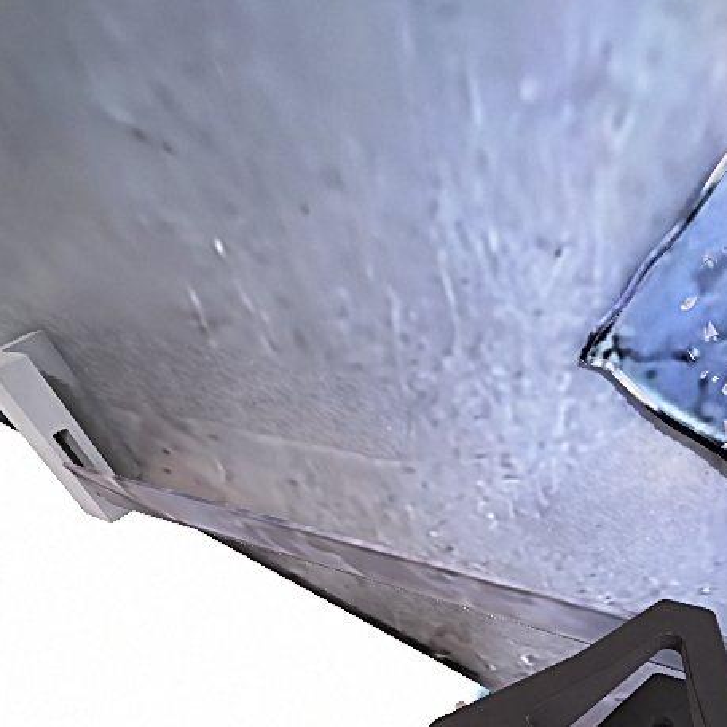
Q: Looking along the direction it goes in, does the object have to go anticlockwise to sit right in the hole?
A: No

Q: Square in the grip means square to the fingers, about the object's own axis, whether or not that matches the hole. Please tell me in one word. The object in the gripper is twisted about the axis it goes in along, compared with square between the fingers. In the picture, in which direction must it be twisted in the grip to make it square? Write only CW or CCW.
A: CW

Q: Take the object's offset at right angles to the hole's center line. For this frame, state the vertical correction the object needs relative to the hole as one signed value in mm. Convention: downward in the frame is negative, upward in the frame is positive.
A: +7.8 mm

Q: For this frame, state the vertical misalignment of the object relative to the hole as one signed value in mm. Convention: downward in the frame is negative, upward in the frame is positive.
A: -7.8 mm

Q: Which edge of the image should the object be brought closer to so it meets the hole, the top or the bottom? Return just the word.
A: top

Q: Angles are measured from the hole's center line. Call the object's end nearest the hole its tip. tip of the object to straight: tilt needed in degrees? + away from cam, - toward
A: +9.0°
